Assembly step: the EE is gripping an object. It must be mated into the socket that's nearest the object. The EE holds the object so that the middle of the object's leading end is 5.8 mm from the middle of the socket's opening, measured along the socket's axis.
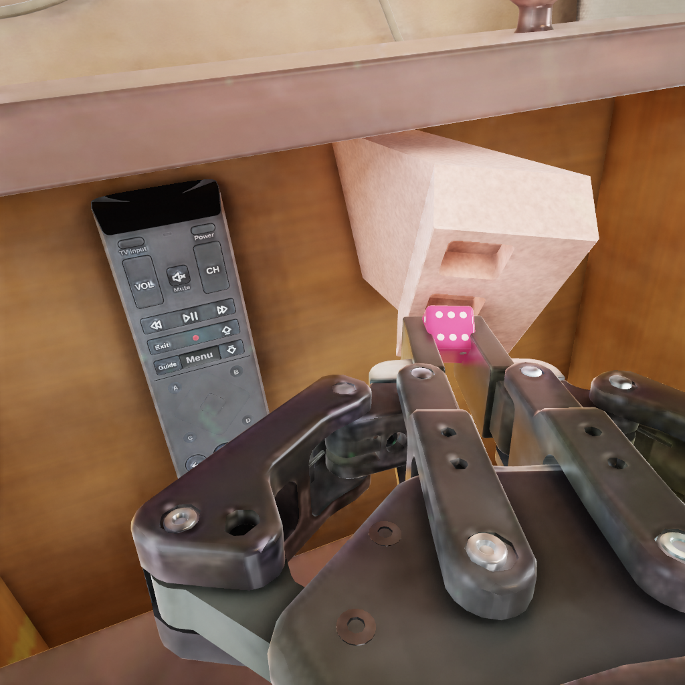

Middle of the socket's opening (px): (453, 308)
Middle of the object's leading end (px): (445, 313)
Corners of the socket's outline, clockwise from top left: (430, 293), (487, 297), (473, 322), (421, 318)
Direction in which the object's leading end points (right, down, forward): [0.00, -0.94, 0.35]
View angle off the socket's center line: 62°
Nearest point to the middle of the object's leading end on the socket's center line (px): (453, 324)
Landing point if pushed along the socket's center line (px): (445, 296)

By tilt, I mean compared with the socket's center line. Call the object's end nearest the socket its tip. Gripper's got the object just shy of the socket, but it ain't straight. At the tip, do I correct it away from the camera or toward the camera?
Away

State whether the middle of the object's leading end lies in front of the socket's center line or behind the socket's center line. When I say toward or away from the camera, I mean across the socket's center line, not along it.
In front

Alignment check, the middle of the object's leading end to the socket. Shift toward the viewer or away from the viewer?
Away

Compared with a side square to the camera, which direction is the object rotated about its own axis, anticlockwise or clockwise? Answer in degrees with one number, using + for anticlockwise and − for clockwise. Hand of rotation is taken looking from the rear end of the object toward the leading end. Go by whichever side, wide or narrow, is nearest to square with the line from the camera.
-14

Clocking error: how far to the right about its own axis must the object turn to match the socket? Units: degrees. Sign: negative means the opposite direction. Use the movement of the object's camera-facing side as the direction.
-1

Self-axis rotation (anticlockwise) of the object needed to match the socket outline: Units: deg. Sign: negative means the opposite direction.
+1
